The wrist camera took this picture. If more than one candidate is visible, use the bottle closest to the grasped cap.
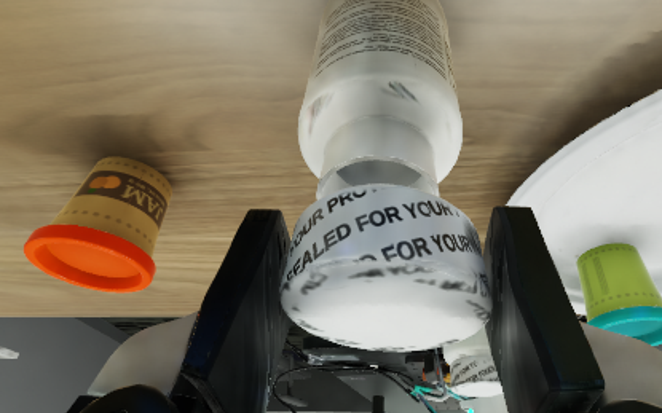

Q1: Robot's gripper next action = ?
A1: Shift the grasped cap 2.1 mm to the left and 7.0 mm further from the camera. Then push it straight on.

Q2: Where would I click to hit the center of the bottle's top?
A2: (377, 202)

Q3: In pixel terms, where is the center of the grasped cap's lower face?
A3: (386, 243)

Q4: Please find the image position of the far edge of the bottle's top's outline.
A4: (377, 237)

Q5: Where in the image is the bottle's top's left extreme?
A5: (316, 200)

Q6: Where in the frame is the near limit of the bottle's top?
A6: (378, 155)

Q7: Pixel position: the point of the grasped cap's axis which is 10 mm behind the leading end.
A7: (384, 285)

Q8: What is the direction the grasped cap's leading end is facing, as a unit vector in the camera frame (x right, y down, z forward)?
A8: [0.04, -0.81, 0.59]

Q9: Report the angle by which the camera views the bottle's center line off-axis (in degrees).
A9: 50°

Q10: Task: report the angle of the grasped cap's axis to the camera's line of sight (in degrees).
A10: 54°

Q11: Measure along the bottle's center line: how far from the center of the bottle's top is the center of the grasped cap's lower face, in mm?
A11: 17.4 mm

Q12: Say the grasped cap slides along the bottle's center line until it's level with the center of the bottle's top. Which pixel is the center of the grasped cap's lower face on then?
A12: (386, 182)

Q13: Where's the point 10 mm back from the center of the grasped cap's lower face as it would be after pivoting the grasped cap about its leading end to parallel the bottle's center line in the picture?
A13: (385, 286)
